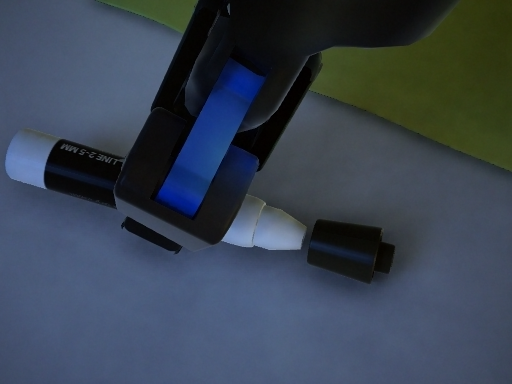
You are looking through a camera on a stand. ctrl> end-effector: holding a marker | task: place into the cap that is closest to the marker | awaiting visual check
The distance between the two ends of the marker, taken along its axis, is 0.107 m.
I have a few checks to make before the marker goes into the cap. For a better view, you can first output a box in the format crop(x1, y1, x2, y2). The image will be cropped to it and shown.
crop(210, 190, 340, 320)
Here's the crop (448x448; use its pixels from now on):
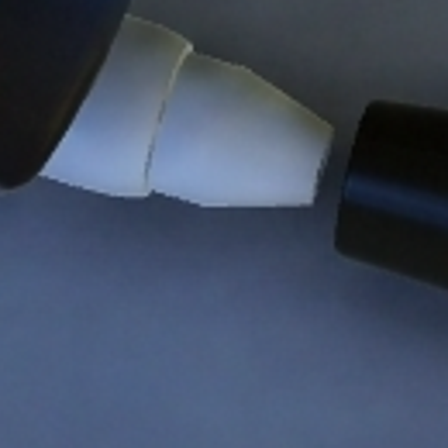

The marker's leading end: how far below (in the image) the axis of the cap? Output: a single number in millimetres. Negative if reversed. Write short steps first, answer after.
Leading end at (322, 166), cap at (354, 176)
Gap along the axis ≈ 3.1 mm
Pushed straight in, it lands at (352, 173)
Its miss has a component of 2.7 px up in the image
Scale that way ≈ 10.07 px/mm
Offset = 2.7 / 10.07 = 0.3 mm
Answer: -0.3

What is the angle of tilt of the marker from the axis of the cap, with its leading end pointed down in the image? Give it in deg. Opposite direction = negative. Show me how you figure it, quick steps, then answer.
Leading end at (322, 166)
20 mm back along its center line: (131, 109)
If it were straight, that would be at (130, 121)
The difference has a component of 11.9 px up in the image
At about 9.97 px/mm, that's 11.9 / 9.97 = 1.2 mm
Its tail end leans asin(1.2 / 20) = 3° that way, so its leading end points down in the image
Answer: +3

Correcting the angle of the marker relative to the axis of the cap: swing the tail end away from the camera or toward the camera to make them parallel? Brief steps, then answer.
Leading end at (322, 166)
20 mm back along its center line: (131, 109)
If it were straight, that would be at (130, 121)
The difference has a component of 2.3 px toward the camera
At about 1.97 px/mm, that's 2.3 / 1.97 = 1.2 mm
Its tail end leans asin(1.2 / 20) = 3° that way, so its leading end points away from the camera
Answer: away
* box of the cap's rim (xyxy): [336, 105, 372, 247]
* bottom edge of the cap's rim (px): (338, 248)
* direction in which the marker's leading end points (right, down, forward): [0.95, 0.28, -0.14]
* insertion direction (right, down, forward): [0.96, 0.21, -0.20]
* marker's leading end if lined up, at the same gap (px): (324, 169)
